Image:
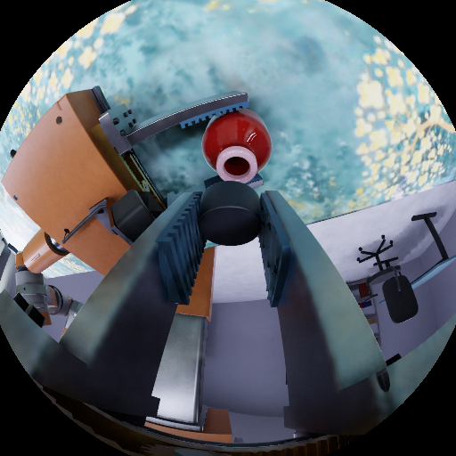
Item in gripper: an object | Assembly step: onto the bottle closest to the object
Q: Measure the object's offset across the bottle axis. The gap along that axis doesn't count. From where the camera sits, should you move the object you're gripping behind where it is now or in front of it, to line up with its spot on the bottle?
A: In front
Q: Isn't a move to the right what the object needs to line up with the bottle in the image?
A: Yes
